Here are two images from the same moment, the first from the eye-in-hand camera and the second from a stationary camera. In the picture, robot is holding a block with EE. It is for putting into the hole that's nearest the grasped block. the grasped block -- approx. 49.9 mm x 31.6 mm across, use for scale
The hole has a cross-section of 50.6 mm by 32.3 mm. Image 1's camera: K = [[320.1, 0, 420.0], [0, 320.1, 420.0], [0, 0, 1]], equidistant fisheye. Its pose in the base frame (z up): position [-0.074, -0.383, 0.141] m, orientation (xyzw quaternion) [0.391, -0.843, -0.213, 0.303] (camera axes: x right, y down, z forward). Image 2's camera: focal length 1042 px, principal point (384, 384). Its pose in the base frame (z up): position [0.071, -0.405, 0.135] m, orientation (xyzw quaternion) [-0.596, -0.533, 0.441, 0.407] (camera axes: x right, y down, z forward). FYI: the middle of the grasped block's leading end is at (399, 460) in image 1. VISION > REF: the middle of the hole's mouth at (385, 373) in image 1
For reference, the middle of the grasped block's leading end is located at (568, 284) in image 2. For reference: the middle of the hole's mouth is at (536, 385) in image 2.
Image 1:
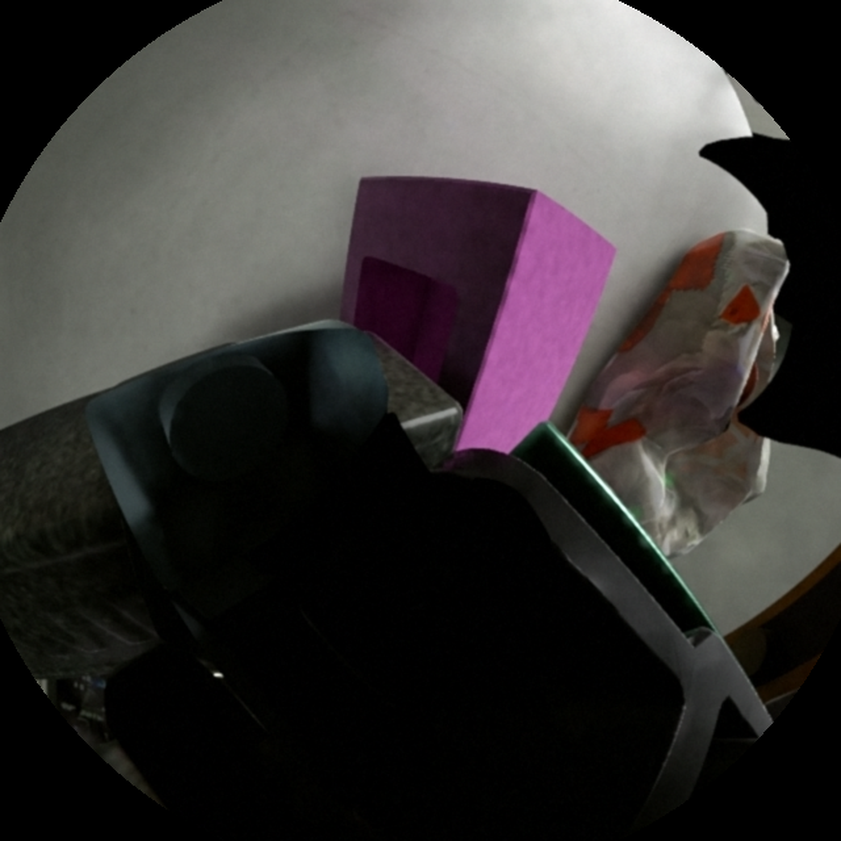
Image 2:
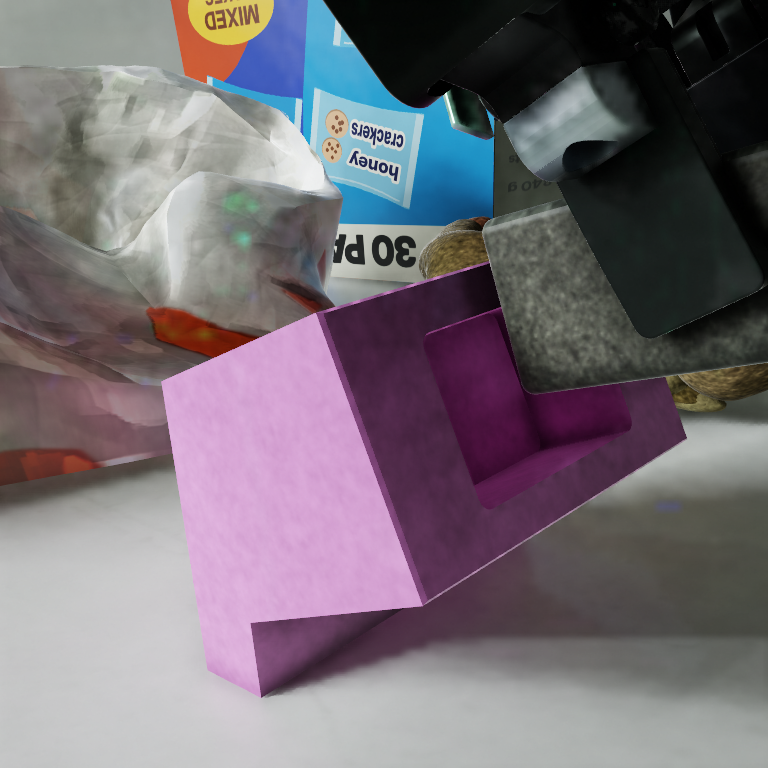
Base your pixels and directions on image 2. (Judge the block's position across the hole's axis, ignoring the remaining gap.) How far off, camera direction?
12 mm too far from the camera.

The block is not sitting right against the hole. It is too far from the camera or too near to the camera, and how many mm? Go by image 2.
Too far from the camera, by 12 mm.

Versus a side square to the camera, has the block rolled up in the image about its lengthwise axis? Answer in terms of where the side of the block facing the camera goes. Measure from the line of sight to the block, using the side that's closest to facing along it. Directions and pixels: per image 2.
no

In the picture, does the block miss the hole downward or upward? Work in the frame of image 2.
It misses upward in the picture.

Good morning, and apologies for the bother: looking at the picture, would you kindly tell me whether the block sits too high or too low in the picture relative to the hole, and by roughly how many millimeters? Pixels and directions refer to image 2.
Too high, by 16 mm

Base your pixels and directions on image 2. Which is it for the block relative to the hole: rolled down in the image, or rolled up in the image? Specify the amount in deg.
0.8 deg down

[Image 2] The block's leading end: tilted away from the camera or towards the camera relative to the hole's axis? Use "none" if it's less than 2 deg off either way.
towards
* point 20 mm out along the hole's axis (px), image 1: (306, 391)
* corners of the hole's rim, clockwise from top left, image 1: (363, 253), (461, 289), (408, 490), (344, 421)
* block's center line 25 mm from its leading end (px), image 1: (289, 497)
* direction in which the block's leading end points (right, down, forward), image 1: [0.82, -0.24, 0.51]
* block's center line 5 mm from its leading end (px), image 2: (590, 279)
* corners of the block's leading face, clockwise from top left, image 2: (474, 224), (608, 188), (644, 333), (519, 397)
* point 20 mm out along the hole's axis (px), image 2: (624, 360)
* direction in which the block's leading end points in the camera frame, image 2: [-0.73, 0.12, 0.67]
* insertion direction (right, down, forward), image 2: [-0.65, 0.22, 0.72]
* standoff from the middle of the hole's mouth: 0.006 m
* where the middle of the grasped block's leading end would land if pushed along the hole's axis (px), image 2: (545, 292)
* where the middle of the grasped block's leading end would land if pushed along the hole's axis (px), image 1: (417, 452)
